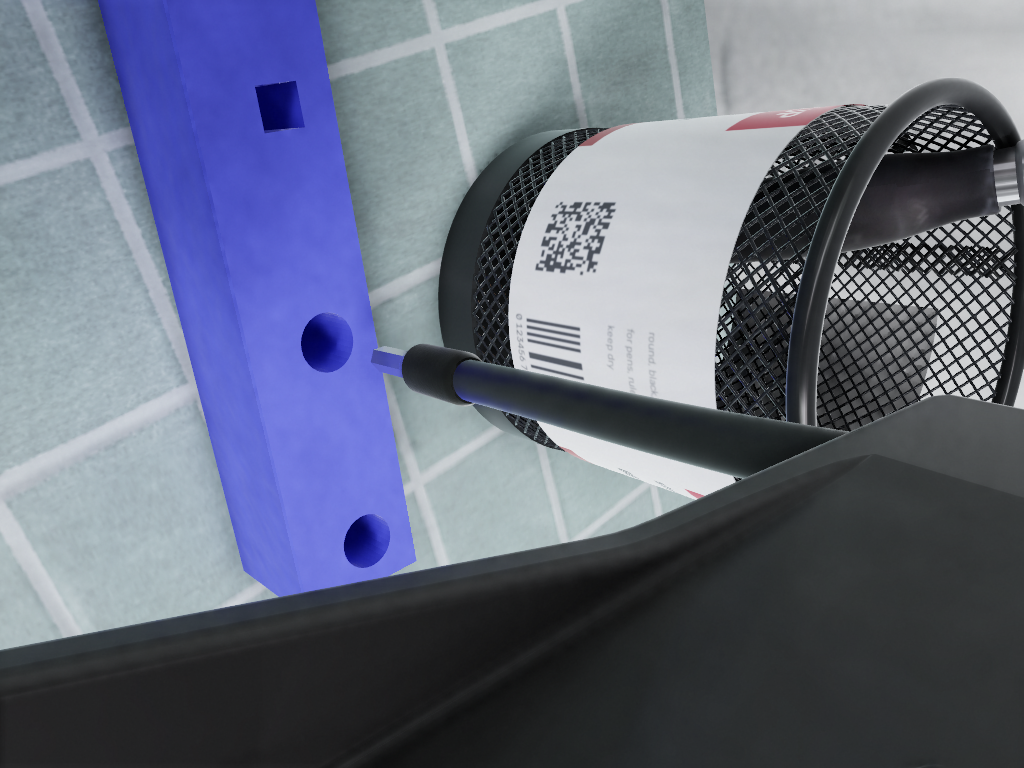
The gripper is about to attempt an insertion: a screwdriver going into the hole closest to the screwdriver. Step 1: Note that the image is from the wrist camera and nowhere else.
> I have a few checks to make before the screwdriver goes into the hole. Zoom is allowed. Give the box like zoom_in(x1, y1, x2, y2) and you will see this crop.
zoom_in(260, 200, 530, 470)
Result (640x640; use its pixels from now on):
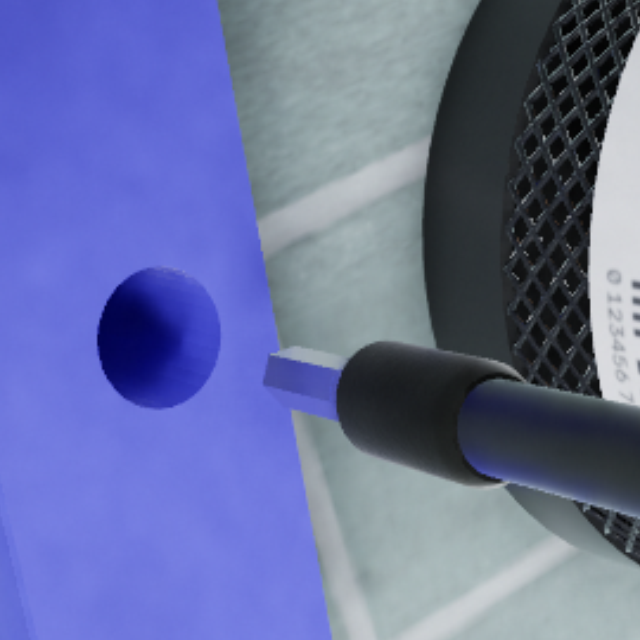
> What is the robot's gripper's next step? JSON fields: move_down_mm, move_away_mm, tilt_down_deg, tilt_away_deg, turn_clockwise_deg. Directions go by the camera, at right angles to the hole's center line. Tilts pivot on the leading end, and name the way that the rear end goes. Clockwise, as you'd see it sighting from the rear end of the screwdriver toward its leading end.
{"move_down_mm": -0.2, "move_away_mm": -5.1, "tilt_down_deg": 1, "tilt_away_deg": 10, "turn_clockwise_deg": 0}
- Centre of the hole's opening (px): x=160, y=338
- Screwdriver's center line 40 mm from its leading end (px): x=576, y=439
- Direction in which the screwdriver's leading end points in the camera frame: [-0.54, -0.12, 0.83]
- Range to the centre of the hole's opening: 15.9 cm
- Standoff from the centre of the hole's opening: 9.4 mm
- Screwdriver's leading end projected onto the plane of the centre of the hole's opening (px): x=216, y=356
